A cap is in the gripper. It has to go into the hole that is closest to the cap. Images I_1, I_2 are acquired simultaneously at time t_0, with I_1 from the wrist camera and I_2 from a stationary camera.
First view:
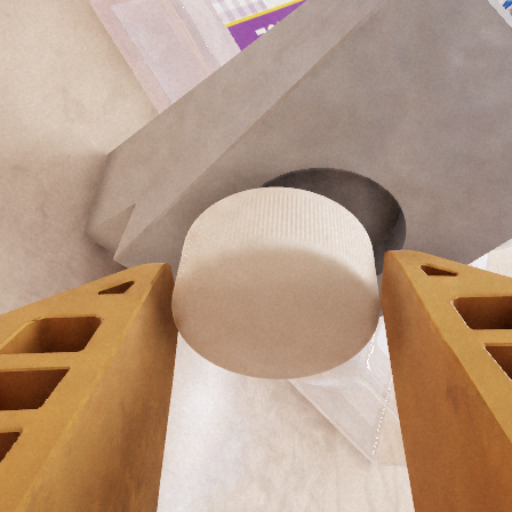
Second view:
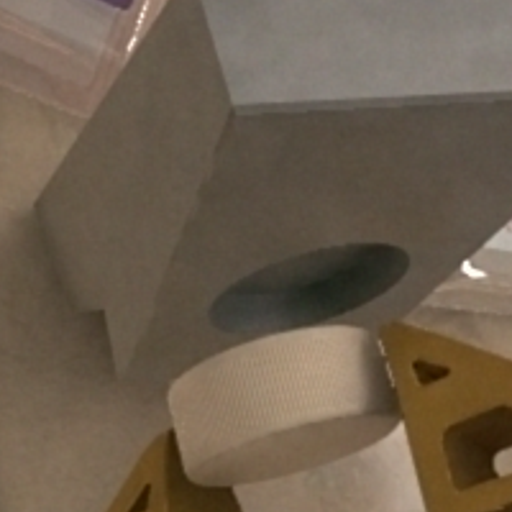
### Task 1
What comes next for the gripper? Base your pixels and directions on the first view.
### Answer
Swing the cap's rear end 2° to the far side, pivoting on its leading end. Move the cap 8.4 mm right and 4.9 mm to the far side. Then slide it straight in.
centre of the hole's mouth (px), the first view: [320, 235]
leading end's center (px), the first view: [278, 262]
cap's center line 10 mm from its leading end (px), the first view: [276, 303]
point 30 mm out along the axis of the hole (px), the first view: [323, 362]
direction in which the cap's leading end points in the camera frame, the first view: [0.02, -0.55, 0.84]
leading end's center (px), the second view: [274, 372]
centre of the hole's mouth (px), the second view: [309, 292]
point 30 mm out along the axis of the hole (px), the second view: [362, 464]
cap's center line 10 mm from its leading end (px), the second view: [290, 431]
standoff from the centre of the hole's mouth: 12.3 mm
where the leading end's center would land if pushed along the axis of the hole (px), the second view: [255, 304]
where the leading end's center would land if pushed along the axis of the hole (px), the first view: [280, 218]
